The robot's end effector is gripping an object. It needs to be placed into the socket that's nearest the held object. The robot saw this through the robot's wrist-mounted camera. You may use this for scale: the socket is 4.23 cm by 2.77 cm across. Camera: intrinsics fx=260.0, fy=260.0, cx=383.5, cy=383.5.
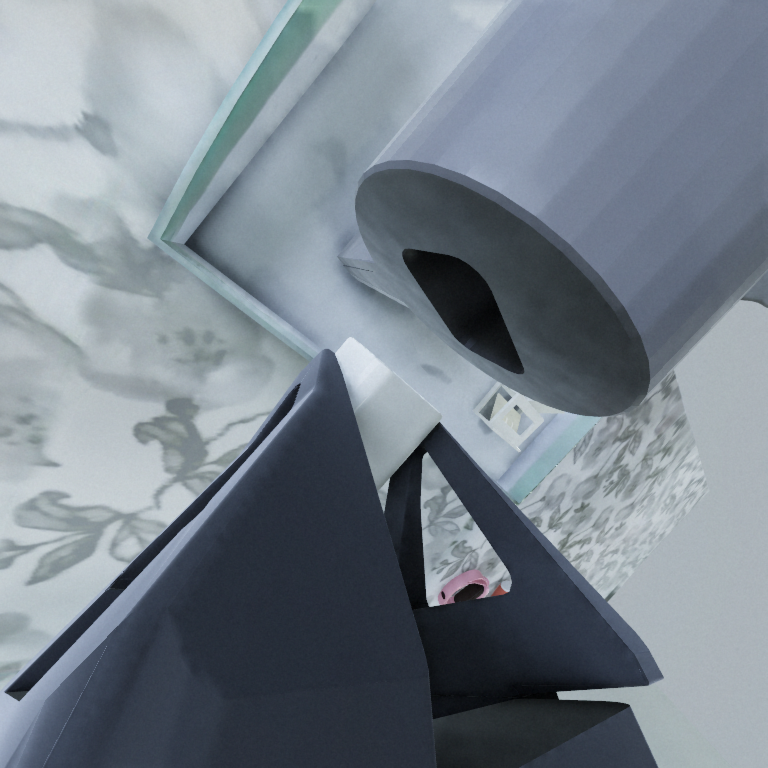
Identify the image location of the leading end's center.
[398, 377]
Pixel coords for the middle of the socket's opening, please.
[465, 317]
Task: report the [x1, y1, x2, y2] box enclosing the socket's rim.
[402, 248, 524, 374]
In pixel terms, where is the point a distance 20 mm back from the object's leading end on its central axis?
[361, 420]
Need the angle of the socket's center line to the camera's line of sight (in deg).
71.2°
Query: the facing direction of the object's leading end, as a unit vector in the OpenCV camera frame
[0.65, -0.76, -0.04]
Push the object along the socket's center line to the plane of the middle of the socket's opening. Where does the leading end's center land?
[442, 328]
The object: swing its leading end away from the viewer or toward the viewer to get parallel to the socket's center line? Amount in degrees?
toward, 0.3°
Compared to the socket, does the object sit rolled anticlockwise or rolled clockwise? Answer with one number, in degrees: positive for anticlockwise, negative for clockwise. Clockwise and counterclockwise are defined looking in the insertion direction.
+3.4
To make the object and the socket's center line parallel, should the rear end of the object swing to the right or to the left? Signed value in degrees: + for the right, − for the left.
-0.9
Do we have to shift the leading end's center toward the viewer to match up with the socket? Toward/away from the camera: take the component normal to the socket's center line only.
yes
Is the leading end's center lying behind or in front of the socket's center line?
behind
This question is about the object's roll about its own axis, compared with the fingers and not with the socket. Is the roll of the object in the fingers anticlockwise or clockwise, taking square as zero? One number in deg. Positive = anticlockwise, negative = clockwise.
-8.5
